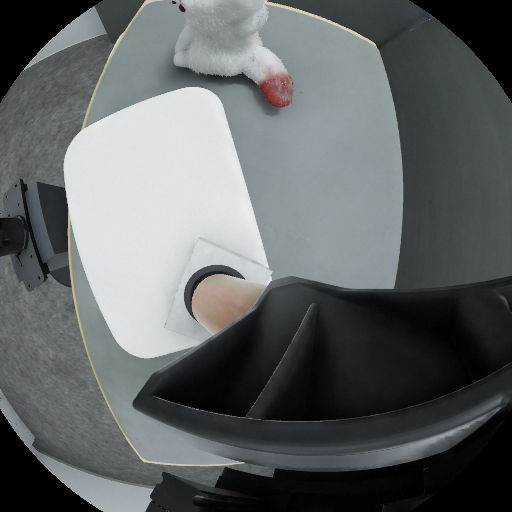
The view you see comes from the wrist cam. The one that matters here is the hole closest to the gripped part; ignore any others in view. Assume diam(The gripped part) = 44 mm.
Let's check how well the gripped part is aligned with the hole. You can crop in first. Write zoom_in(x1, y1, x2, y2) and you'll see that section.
zoom_in(160, 250, 260, 350)
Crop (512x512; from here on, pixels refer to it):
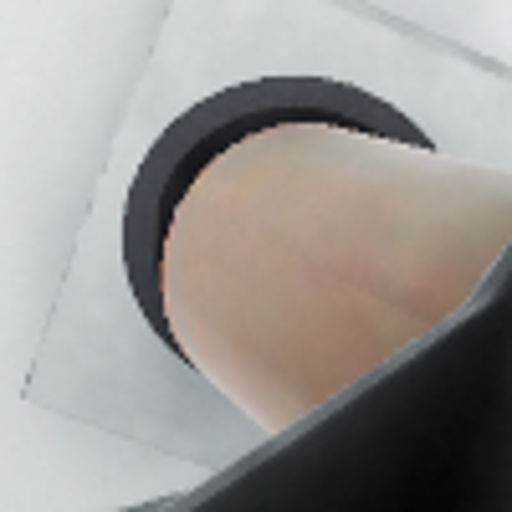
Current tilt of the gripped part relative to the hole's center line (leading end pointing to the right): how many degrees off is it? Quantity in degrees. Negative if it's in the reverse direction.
-23
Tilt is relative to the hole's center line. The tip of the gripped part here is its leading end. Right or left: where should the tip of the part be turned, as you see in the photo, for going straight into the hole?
right
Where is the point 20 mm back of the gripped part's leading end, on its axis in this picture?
(362, 300)
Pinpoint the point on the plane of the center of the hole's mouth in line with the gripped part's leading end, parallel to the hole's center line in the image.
(296, 242)
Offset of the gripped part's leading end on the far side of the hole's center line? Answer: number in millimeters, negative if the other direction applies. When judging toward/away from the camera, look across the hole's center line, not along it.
0
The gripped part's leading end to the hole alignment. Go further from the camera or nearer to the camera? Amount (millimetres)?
0 mm
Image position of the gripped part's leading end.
(299, 266)
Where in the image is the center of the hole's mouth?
(294, 245)
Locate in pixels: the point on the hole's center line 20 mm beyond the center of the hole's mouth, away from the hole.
(300, 293)
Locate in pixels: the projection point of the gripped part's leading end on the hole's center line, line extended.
(297, 269)
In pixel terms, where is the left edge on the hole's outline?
(154, 260)
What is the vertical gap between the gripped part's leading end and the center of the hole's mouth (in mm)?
11 mm
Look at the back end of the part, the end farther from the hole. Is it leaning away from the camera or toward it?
Toward it
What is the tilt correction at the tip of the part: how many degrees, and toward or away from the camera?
4° toward the camera
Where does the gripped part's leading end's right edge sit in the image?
(421, 234)
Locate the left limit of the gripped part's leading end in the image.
(163, 300)
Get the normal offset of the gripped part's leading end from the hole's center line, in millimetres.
1 mm
